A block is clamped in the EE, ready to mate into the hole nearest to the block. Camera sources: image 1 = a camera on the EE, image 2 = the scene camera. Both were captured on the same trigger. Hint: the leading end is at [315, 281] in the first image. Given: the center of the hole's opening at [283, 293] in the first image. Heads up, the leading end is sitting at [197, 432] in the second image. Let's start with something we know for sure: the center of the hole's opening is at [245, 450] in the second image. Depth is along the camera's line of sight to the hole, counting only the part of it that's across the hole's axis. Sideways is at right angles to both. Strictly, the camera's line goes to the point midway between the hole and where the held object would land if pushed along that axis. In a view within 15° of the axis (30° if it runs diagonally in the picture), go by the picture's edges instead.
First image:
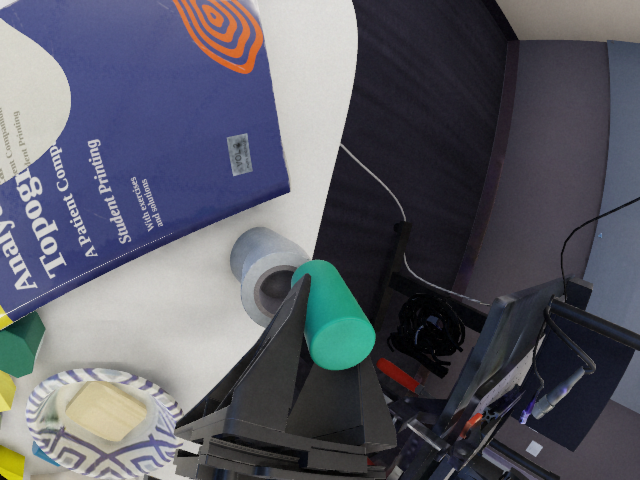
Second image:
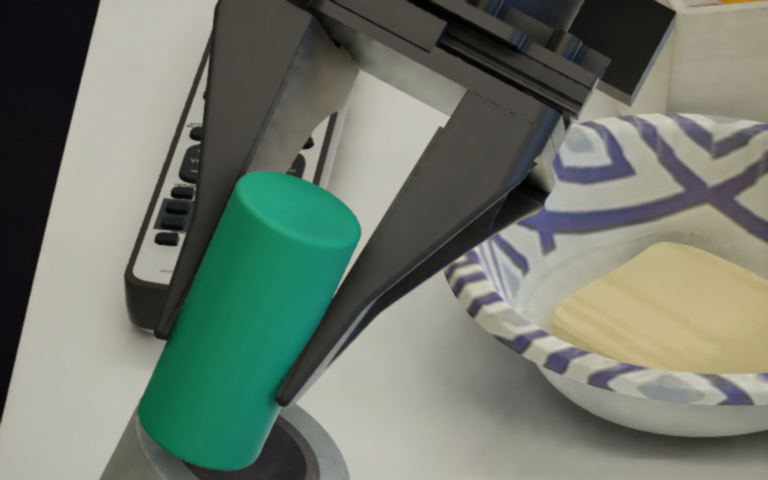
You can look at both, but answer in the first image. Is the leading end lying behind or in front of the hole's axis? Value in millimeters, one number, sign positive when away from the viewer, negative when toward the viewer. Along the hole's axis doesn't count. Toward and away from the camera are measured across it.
-3.1

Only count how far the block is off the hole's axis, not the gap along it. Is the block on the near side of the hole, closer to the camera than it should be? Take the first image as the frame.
Yes

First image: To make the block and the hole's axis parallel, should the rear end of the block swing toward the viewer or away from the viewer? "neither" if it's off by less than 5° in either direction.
Toward

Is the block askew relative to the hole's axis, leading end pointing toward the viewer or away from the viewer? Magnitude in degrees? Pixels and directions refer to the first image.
Toward, 7°
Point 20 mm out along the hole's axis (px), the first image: [287, 306]
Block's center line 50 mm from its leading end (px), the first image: [338, 330]
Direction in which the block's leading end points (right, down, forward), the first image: [-0.22, -0.32, 0.92]
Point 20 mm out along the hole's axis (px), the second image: [279, 387]
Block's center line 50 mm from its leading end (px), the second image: [280, 248]
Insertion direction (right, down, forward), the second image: [-0.41, 0.75, 0.52]
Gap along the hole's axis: 10.9 mm
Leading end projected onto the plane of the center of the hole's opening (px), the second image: [179, 466]
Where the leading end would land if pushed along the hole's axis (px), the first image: [311, 276]

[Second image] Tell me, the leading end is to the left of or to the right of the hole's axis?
Left

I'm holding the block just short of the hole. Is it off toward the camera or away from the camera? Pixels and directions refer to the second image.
It's off toward the camera.

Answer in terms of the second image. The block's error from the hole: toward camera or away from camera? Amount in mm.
Toward camera, 17.2 mm.
